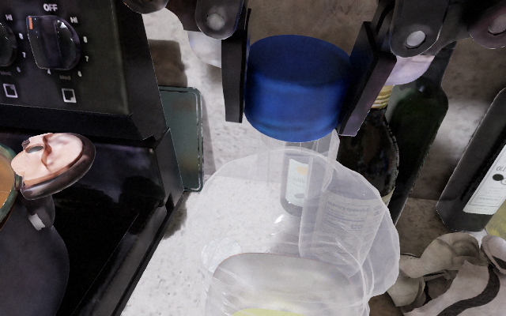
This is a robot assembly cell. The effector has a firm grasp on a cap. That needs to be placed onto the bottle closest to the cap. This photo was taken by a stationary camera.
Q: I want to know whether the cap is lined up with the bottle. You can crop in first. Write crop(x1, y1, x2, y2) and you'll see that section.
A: crop(210, 20, 370, 180)
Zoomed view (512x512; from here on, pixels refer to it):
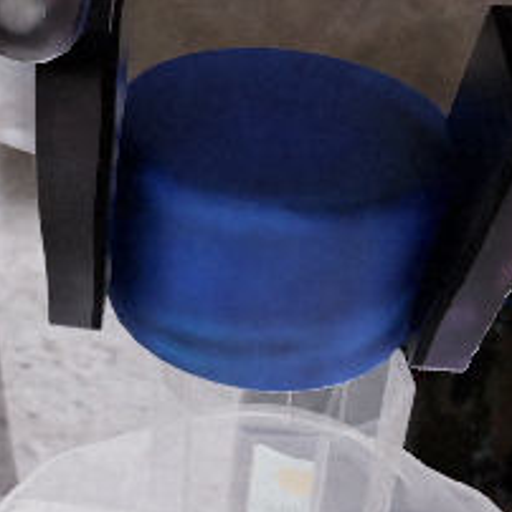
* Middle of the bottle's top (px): (279, 366)
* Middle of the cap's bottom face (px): (256, 295)
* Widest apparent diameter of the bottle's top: 265 px
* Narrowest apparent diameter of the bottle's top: 138 px
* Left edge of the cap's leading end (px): (108, 274)
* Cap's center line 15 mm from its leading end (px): (273, 200)
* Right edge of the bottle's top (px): (415, 377)
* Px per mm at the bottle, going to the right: 7.3
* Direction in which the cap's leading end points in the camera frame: [-0.05, 0.69, 0.72]
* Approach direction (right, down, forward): [0.00, 0.80, 0.60]
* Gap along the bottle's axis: 0.7 cm
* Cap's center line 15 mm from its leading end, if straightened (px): (264, 191)
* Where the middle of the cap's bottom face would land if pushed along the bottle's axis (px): (252, 340)
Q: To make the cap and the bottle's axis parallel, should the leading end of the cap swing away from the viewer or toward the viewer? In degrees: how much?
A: 9° toward
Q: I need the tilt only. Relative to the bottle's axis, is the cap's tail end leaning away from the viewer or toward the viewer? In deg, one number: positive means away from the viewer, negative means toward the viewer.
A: -9
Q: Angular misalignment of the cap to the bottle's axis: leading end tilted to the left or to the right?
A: Left
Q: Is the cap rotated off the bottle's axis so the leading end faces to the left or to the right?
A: Left
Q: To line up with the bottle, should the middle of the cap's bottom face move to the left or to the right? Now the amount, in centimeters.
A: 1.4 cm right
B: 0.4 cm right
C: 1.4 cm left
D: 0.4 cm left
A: B
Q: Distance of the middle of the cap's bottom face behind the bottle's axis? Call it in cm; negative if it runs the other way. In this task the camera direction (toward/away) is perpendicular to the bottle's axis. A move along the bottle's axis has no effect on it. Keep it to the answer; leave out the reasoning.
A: 0.7
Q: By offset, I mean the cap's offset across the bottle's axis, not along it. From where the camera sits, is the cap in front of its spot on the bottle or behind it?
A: behind
